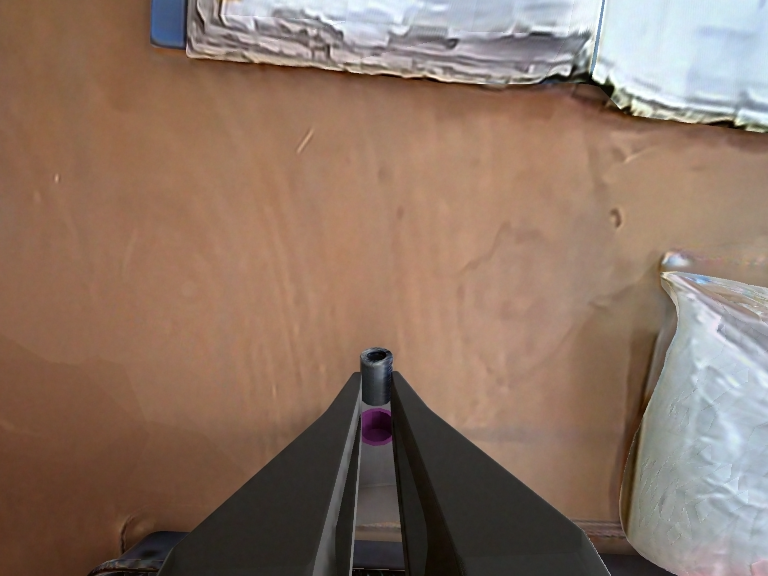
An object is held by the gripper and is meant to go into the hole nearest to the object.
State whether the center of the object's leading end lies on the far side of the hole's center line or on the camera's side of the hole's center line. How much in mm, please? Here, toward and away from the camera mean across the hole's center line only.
3.8 mm to the camera's side
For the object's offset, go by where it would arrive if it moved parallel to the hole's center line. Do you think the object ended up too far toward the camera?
Yes
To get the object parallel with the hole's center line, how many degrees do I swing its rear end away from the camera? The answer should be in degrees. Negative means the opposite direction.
-5
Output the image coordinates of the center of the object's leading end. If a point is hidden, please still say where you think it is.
(376, 396)
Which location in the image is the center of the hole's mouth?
(377, 425)
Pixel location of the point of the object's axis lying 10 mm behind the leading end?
(376, 374)
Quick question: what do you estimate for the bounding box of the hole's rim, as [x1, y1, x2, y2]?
[358, 411, 395, 441]
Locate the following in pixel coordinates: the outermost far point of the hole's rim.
(377, 411)
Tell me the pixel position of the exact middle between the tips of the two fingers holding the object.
(376, 384)
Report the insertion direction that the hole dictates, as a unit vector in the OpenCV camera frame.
[-0.01, 0.92, 0.39]
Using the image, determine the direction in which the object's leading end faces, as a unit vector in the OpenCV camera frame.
[-0.01, 0.95, 0.30]
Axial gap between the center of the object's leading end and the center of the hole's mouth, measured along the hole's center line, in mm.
20.4 mm
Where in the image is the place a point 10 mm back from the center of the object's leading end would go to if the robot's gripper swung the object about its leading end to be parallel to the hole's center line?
(376, 376)
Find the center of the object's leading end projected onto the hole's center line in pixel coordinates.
(377, 389)
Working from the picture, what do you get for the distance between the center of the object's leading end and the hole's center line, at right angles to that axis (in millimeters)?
3.8
